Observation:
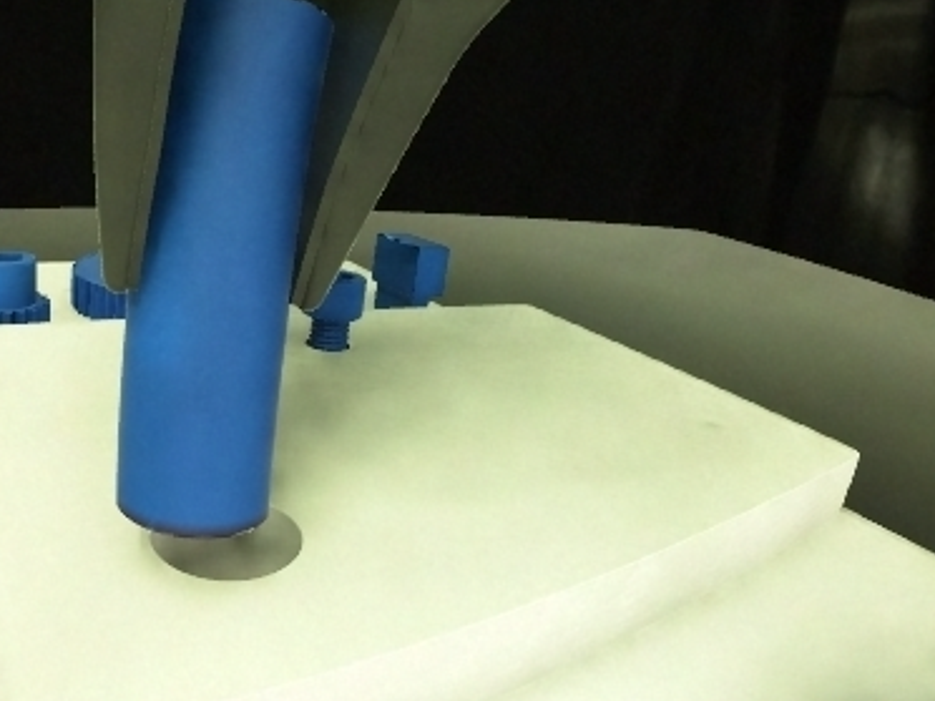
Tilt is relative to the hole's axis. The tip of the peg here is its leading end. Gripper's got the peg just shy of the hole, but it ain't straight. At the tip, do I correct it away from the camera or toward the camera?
Away
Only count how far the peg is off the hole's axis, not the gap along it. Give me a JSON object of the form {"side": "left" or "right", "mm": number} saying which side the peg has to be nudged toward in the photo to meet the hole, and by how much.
{"side": "right", "mm": 3.7}
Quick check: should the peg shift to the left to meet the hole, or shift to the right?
It should shift to the right.
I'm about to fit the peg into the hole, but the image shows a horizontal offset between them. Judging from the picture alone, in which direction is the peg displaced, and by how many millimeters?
Left, 3.7 mm.
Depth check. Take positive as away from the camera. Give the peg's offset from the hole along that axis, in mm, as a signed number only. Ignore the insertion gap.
-6.0
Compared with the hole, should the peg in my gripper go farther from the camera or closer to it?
It should go farther from the camera.
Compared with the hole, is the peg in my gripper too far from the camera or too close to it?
It's too close to the camera.
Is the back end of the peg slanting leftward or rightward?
It slants rightward.
